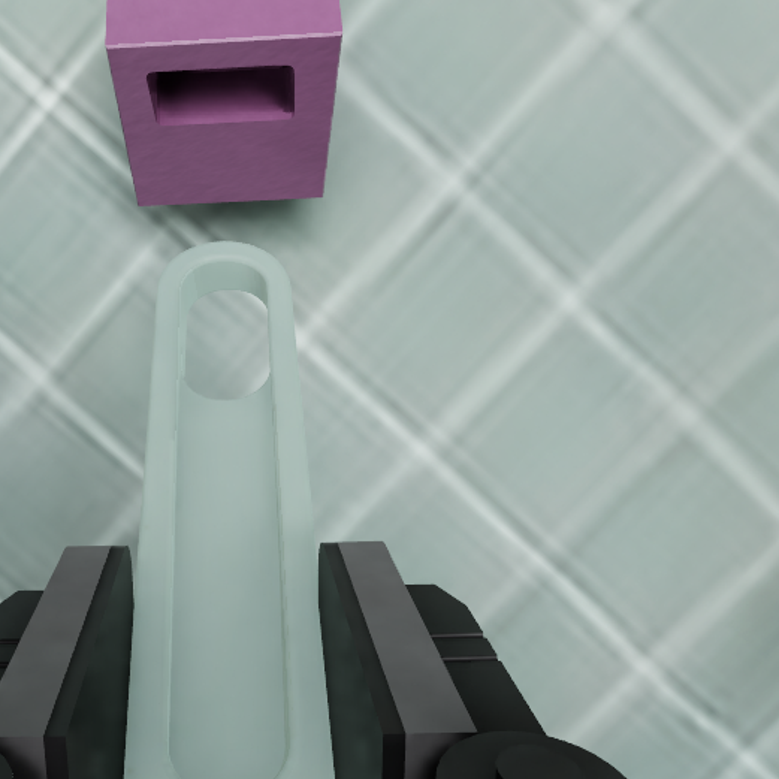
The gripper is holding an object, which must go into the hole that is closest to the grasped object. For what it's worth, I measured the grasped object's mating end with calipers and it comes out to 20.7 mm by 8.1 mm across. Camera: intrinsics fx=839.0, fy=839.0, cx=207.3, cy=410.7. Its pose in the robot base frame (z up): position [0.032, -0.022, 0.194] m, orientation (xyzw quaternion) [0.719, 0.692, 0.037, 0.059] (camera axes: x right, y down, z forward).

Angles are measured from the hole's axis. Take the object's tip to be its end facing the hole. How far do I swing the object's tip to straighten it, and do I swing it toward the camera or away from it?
10°, toward the camera

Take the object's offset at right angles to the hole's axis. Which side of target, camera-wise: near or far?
Far.

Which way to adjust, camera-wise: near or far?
Near.

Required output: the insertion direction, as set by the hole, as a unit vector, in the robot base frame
[-0.85, 0.00, -0.52]

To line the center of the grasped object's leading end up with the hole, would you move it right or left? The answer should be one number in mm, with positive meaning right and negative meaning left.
0.2

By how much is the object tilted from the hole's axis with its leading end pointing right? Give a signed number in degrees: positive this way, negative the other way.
1

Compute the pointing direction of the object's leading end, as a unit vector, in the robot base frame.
[-0.75, 0.02, -0.67]
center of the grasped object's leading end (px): [226, 255]
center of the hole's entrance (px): [222, 96]
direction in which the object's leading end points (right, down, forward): [0.01, -0.83, 0.56]
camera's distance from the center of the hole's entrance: 15.4 cm
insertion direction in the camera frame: [-0.02, -0.92, 0.40]
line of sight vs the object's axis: 46°
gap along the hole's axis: 30.6 mm
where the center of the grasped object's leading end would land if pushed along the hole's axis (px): [221, 108]
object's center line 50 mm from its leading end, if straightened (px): [237, 564]
